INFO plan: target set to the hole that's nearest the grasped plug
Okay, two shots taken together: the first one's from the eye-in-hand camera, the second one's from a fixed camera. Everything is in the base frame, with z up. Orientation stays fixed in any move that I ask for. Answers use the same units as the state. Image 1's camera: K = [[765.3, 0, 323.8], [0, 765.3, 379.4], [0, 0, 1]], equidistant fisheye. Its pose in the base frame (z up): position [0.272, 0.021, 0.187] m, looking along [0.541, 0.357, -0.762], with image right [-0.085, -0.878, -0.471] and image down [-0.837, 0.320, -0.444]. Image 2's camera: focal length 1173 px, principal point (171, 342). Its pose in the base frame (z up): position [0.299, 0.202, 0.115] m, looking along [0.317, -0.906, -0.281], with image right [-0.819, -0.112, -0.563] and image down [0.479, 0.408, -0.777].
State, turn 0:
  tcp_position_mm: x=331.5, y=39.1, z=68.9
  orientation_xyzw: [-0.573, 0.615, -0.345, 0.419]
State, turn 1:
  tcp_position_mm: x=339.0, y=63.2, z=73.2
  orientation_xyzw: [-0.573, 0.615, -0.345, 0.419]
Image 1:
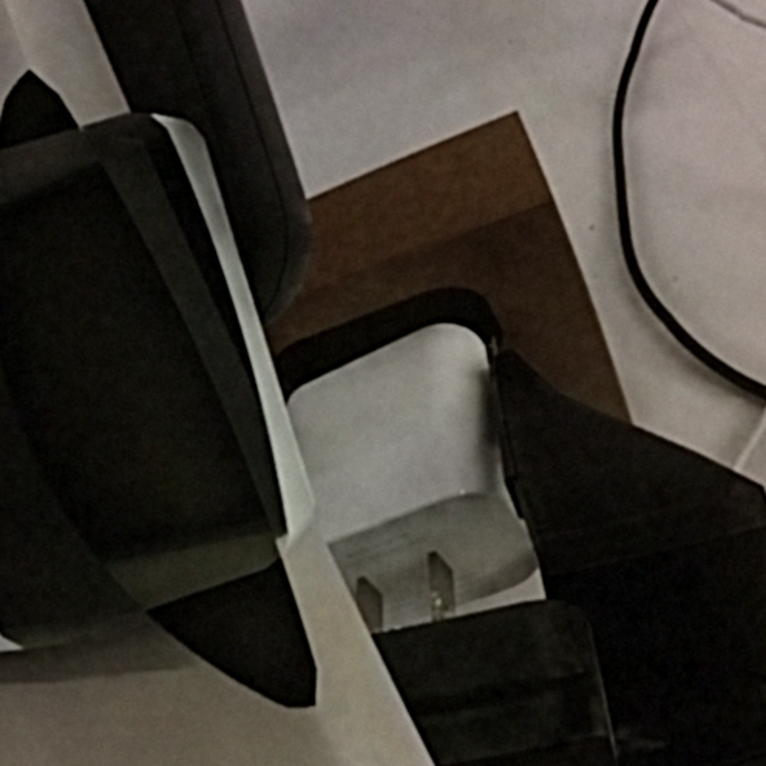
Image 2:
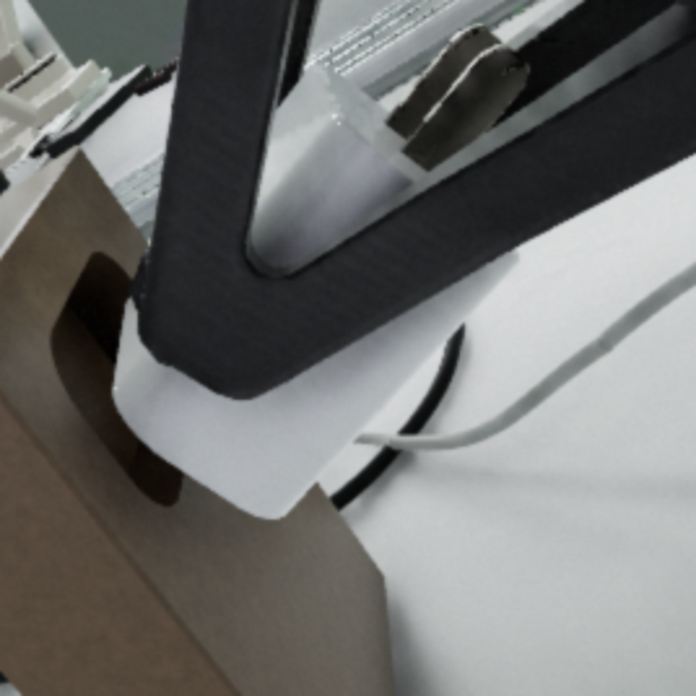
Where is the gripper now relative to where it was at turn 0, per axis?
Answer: x=7.5, y=24.1, z=4.3
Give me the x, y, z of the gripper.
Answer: x=339.0, y=63.2, z=73.2
